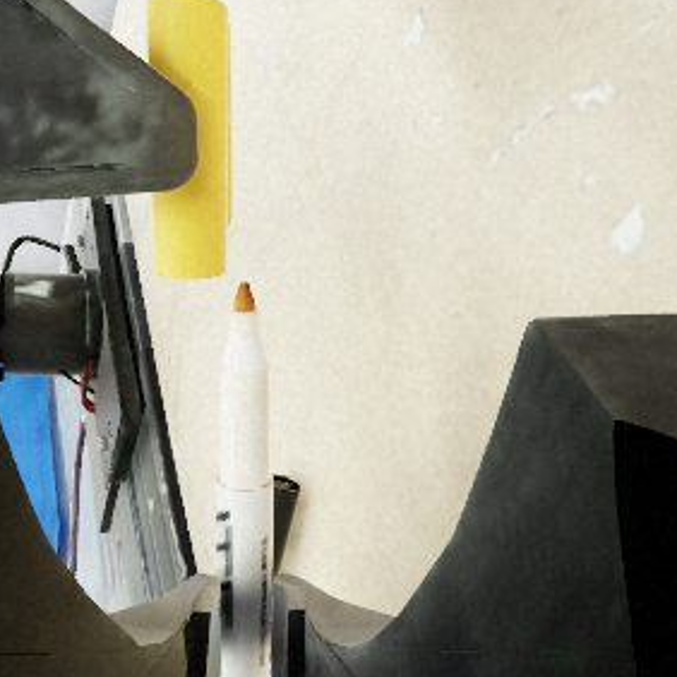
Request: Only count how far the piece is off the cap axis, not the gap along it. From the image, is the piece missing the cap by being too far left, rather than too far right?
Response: No
